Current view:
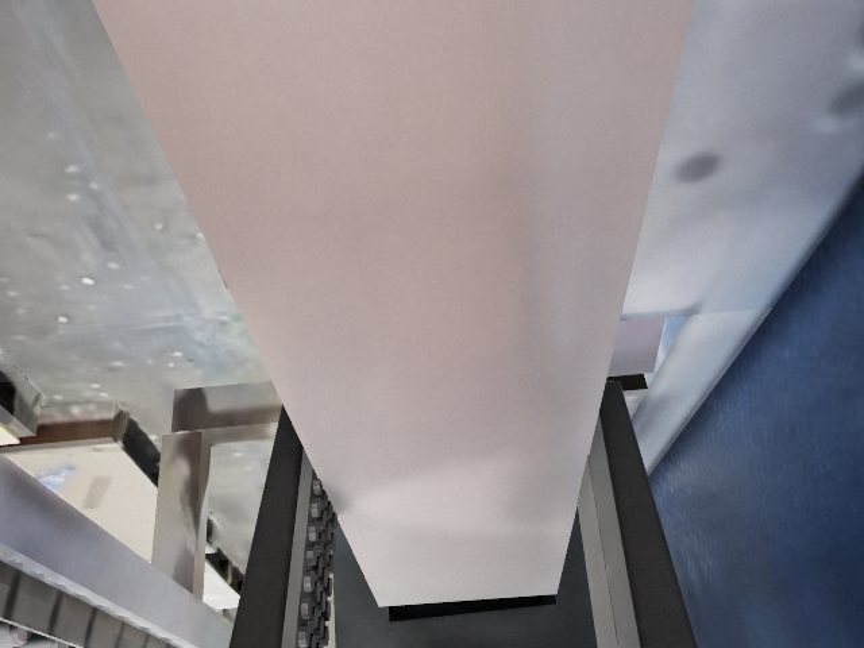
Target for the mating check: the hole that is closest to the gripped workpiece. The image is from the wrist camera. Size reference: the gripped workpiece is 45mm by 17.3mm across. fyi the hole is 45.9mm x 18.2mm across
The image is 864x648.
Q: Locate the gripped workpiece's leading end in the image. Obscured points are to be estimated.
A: (465, 566)
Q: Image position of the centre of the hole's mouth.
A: (468, 578)
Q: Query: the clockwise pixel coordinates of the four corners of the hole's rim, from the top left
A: (383, 553), (544, 537), (556, 603), (388, 622)
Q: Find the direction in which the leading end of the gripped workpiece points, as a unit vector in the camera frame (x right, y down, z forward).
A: [0.07, 0.58, 0.81]
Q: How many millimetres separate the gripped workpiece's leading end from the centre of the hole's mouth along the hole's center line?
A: Hard to tell from nearly end-on: roughly 3 to 26 mm. A look from the side would settle it.
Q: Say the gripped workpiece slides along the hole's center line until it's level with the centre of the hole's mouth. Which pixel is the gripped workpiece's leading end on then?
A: (462, 579)
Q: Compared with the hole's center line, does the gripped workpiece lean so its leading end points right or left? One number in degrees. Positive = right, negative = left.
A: 5
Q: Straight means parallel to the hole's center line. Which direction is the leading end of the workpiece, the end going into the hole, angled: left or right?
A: right
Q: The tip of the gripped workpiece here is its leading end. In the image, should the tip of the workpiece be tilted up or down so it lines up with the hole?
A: up
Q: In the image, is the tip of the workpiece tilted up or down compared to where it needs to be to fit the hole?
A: down
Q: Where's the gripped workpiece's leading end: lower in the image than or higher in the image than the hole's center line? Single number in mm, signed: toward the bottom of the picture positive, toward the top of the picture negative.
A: 0
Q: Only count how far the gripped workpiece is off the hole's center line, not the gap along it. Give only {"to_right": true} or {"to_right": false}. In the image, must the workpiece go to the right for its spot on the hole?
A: {"to_right": true}
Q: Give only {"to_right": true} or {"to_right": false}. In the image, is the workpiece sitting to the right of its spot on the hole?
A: {"to_right": false}
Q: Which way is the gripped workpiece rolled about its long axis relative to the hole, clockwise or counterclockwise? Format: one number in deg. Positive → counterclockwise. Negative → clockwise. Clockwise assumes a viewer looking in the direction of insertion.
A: -3
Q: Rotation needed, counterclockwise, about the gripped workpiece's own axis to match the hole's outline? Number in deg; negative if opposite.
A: 3
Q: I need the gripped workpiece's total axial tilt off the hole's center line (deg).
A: 6
